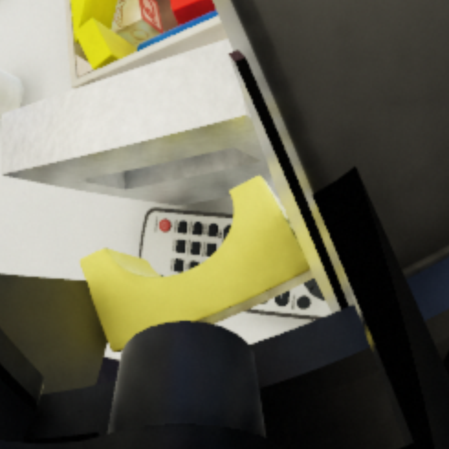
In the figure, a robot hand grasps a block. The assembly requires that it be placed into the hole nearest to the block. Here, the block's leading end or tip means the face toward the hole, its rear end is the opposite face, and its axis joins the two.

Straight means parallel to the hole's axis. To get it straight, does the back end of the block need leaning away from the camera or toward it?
Away from the camera
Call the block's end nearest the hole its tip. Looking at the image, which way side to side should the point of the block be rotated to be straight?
Right
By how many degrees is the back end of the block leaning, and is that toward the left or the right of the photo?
13.7°, toward the right.
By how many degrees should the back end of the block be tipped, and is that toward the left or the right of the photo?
13.7°, toward the left.
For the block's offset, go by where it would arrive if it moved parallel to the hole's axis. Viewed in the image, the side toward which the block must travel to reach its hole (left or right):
Left
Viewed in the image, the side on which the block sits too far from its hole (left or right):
Right
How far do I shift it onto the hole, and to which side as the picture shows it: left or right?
1.9 mm to the left
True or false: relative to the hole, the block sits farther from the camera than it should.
False
